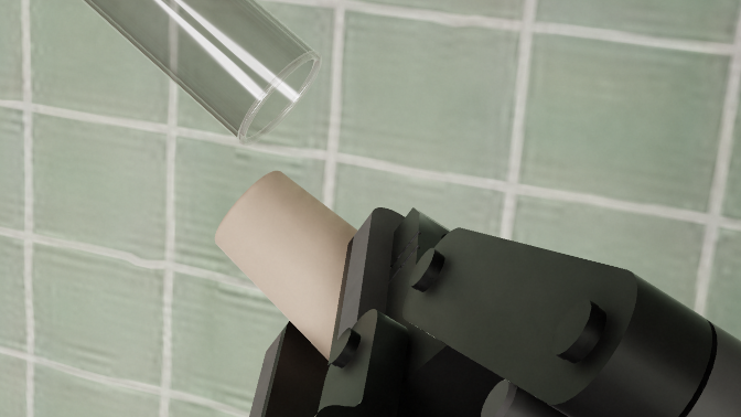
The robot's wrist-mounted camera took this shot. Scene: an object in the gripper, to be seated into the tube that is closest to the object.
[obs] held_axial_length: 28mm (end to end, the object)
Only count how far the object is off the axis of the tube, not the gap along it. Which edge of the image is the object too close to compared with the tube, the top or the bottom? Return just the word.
bottom

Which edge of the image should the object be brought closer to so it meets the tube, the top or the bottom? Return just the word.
top

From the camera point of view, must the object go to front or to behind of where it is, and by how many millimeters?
To behind, 8.6 mm
